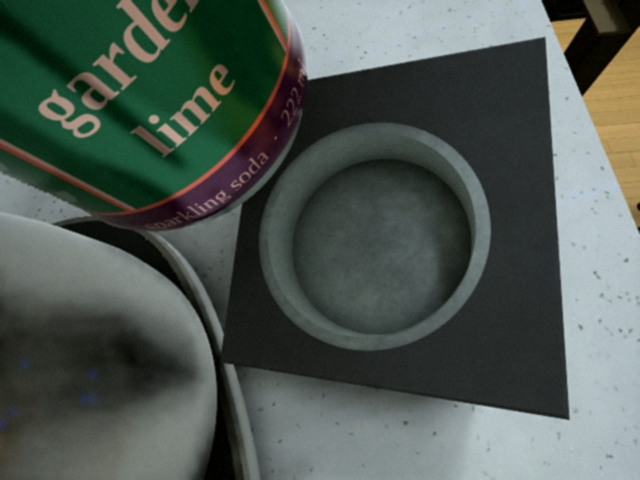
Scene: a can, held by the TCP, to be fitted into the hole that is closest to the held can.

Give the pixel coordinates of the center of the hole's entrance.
(360, 228)

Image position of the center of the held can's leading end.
(202, 125)

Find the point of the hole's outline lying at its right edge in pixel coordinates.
(475, 217)

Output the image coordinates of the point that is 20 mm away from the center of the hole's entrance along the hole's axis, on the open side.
(340, 207)

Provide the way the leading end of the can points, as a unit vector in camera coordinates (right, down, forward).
[0.31, 0.30, 0.90]

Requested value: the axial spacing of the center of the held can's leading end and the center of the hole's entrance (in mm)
36.6

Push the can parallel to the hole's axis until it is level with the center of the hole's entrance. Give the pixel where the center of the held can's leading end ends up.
(275, 183)

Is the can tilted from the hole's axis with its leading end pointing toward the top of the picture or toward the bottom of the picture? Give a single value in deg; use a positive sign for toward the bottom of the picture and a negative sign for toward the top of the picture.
5

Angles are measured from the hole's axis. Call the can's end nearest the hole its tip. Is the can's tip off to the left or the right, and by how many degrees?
The left, 2°

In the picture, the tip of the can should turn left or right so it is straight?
right

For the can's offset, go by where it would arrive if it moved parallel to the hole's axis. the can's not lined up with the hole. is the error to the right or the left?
to the left

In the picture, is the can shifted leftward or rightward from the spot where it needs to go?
It's shifted leftward.

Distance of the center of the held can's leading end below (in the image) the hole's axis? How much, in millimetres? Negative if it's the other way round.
-18.4

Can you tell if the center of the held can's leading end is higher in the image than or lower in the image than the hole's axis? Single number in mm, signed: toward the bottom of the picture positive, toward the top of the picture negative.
-18.4
